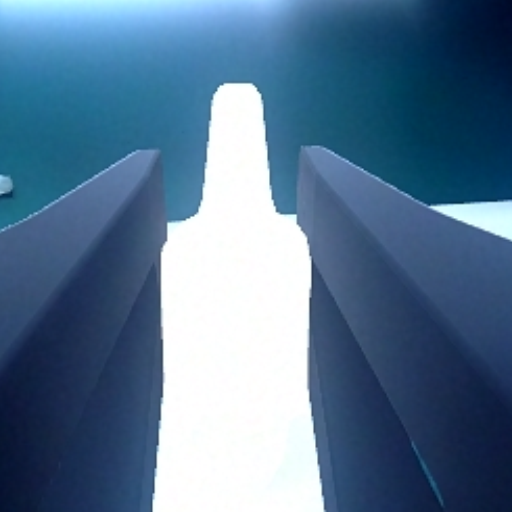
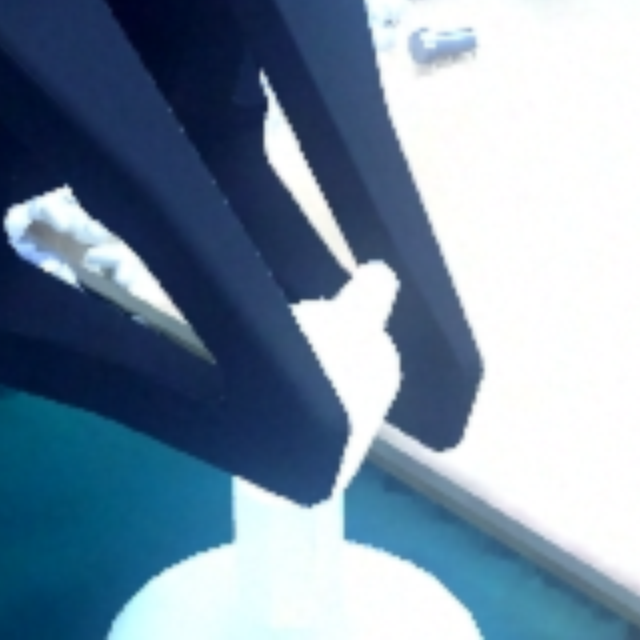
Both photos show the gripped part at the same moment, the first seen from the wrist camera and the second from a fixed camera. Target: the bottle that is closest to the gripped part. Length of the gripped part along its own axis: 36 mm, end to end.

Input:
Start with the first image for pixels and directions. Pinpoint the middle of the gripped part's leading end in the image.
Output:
(236, 388)
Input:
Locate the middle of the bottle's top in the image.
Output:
(236, 403)
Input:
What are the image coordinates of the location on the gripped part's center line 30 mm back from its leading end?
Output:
(229, 145)
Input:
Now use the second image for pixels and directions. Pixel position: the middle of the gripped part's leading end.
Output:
(287, 442)
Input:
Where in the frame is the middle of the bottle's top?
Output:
(288, 475)
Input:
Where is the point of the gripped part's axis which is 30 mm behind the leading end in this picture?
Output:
(371, 306)
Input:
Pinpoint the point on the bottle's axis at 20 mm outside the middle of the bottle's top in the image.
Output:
(285, 329)
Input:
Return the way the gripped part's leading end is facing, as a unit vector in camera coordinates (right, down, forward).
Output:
[-0.31, 0.56, 0.76]
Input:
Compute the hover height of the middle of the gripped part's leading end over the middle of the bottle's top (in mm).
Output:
4.5 mm
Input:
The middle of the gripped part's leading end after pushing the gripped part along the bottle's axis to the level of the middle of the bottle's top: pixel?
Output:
(288, 475)
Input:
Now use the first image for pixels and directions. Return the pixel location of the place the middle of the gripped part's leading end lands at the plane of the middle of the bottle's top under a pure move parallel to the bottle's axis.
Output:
(236, 404)
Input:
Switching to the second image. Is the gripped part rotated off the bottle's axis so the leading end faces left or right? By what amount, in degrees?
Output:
Left, 18.9 deg
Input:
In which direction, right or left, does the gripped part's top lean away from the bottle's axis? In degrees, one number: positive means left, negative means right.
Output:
-18.9
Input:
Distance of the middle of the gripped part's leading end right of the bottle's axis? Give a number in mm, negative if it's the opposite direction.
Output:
0.0
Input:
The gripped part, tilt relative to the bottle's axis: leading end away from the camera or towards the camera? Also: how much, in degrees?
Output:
Away, 24.7 deg
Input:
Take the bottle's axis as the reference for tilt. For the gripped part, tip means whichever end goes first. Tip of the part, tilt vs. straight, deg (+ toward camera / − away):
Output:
-24.7°
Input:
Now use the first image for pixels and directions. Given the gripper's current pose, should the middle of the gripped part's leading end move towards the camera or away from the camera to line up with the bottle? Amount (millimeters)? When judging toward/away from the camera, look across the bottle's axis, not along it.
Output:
0.0 mm
